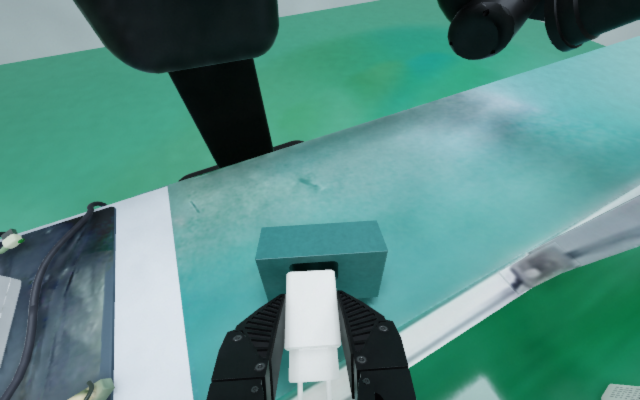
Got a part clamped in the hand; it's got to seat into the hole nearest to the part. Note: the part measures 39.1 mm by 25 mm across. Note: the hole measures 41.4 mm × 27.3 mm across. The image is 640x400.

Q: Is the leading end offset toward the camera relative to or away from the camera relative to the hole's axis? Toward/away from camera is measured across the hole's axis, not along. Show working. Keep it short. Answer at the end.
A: Leading end at [310, 274], hole at [314, 272]
Gap along the axis ≈ 4.3 mm
Pushed straight in, it lands at [310, 270]
Its miss has a component of 2.1 px toward the camera
Scale that way ≈ 0.72 px/mm
Offset = 2.1 / 0.72 = 2.9 mm
Answer: Toward
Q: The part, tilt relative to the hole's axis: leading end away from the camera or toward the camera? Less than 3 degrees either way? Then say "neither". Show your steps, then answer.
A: If it were straight, the part would be seen about 55° from end-on
It's seen about 73° from end-on
Its rear end leans 73 - 55 = 18° away from the camera, so its leading end points toward the camera
Answer: Toward
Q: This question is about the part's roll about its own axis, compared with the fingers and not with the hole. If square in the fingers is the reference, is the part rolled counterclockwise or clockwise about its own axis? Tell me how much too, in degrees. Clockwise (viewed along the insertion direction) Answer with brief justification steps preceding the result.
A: Across its leading end, its midline runs from [287, 276] to [333, 273]
Square in the fingers, that would run from [287, 276] to [333, 273]
So it's rolled about 0°
Answer: 0 degrees
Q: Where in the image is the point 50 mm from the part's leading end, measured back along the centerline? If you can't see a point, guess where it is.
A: [313, 345]
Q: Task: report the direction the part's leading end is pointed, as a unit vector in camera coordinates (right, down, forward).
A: [-0.06, -0.81, 0.58]
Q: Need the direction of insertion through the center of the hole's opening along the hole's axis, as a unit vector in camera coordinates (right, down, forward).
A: [-0.06, -0.59, 0.80]
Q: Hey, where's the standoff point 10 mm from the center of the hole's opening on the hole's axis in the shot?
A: [314, 282]
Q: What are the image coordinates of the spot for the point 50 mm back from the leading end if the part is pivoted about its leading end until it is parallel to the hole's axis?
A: [312, 339]
